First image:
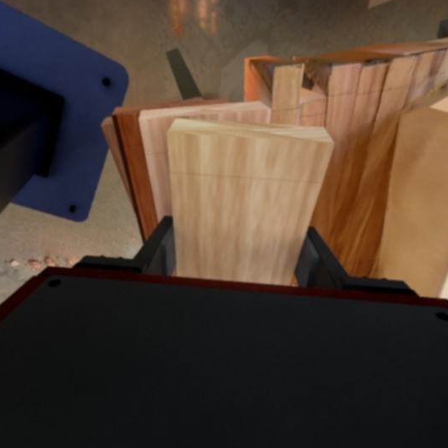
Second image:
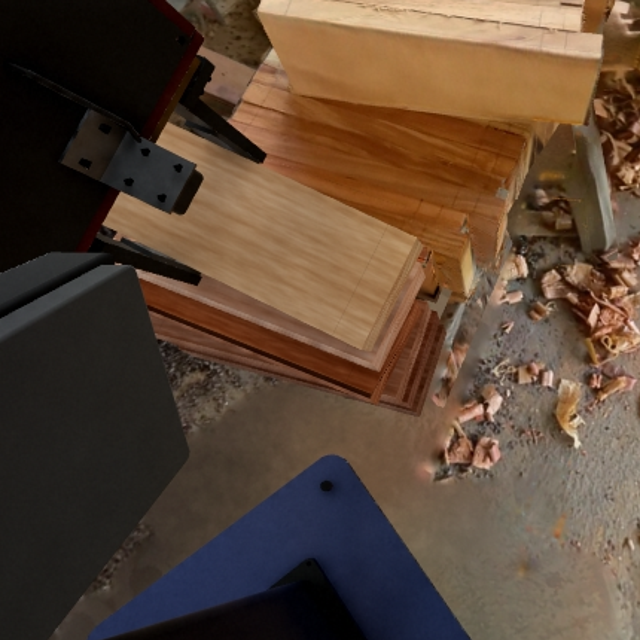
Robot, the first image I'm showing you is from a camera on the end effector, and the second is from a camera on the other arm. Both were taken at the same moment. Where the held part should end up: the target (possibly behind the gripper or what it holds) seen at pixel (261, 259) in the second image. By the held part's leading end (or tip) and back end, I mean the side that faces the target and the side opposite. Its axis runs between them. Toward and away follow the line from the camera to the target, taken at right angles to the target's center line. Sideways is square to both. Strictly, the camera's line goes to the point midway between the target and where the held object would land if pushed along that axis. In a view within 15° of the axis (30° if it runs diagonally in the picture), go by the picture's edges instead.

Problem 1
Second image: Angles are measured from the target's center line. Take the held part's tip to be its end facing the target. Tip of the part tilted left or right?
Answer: Right
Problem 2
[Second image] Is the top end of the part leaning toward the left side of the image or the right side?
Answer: Left side
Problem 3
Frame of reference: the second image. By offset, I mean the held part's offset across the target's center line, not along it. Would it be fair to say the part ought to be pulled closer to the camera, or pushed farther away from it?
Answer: pulled
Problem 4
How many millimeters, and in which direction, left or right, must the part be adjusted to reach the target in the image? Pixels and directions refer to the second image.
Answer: 11.0 mm, left
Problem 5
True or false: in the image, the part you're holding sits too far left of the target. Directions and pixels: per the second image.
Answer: False
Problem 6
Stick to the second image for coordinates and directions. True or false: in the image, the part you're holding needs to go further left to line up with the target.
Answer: True
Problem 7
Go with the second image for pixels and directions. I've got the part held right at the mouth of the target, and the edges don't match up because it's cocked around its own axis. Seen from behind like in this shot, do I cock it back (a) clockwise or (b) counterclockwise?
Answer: b
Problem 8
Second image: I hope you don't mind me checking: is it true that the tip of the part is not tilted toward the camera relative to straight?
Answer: Yes
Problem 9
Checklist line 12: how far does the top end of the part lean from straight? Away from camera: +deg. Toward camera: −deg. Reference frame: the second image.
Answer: -8°
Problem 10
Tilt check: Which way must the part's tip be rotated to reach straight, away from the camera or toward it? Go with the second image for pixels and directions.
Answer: The tip must be rotated 8° toward the camera.
